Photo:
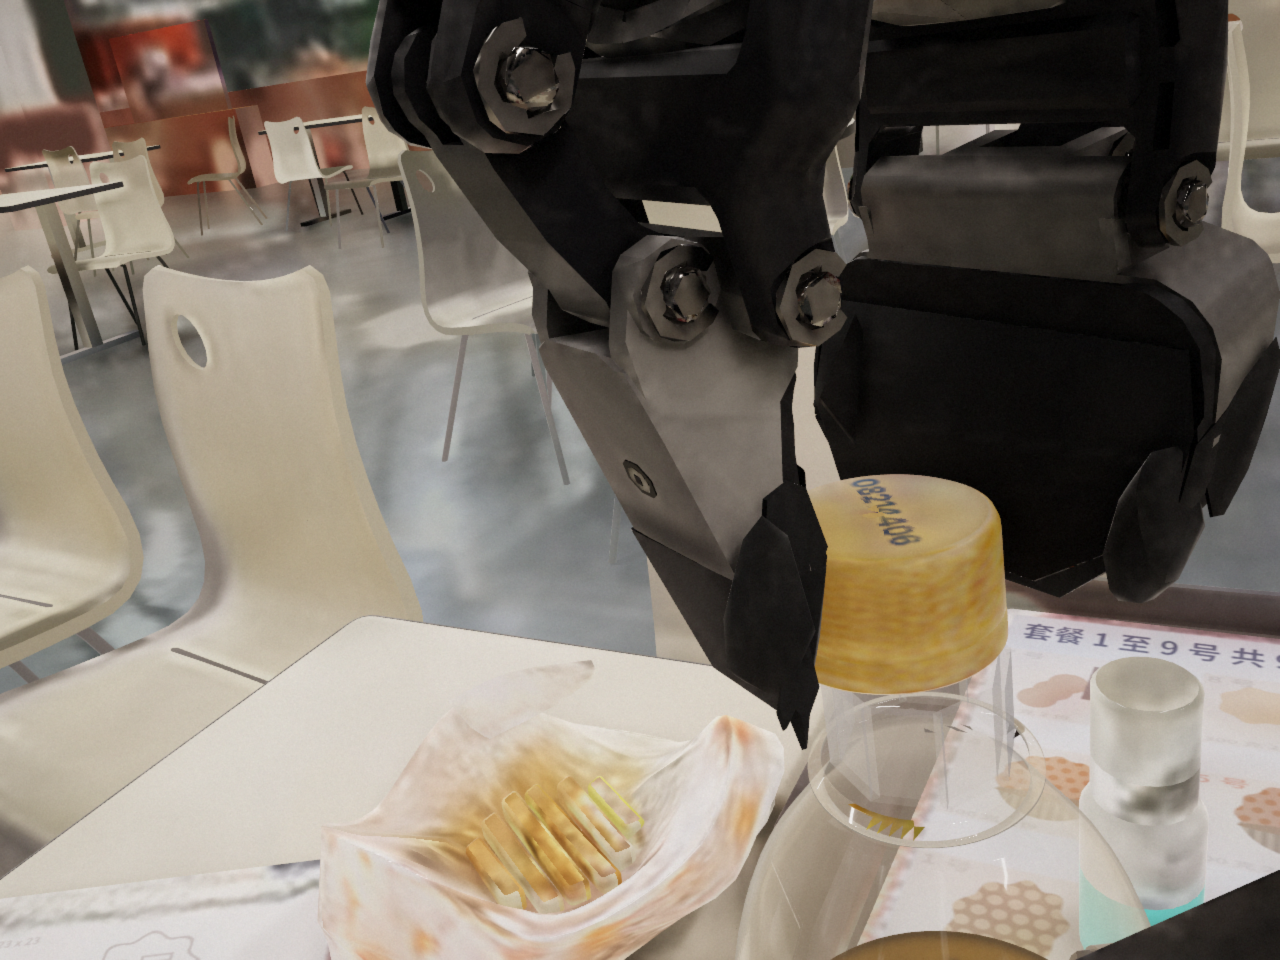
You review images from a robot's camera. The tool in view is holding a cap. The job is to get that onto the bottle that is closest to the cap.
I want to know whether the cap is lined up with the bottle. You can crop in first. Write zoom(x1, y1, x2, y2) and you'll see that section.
zoom(670, 460, 1110, 900)
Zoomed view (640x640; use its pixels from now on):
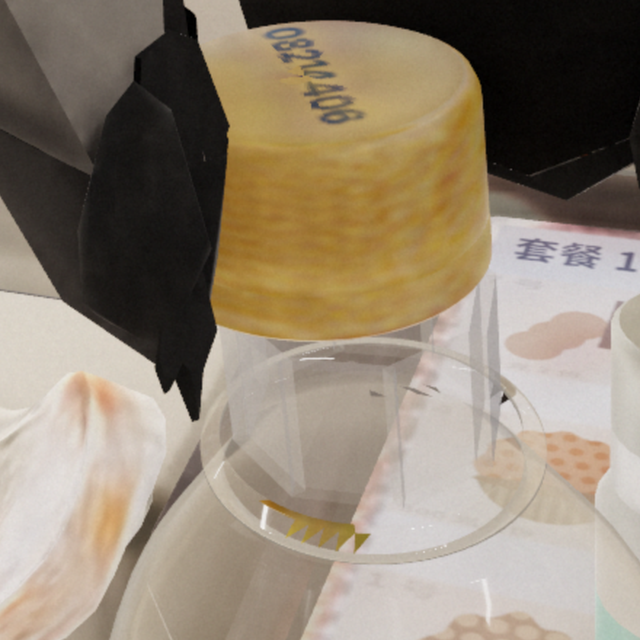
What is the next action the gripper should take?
Tilt the cap's back end 3° toward the camera, pivoting on its lower end. Move the cap 3 mm right and 4 mm toward the camera. Then slide it straight on.
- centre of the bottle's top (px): [357, 293]
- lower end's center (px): [319, 254]
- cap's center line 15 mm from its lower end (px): [306, 99]
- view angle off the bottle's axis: 56°
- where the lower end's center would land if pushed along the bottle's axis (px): [320, 268]
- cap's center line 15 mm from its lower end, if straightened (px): [307, 103]
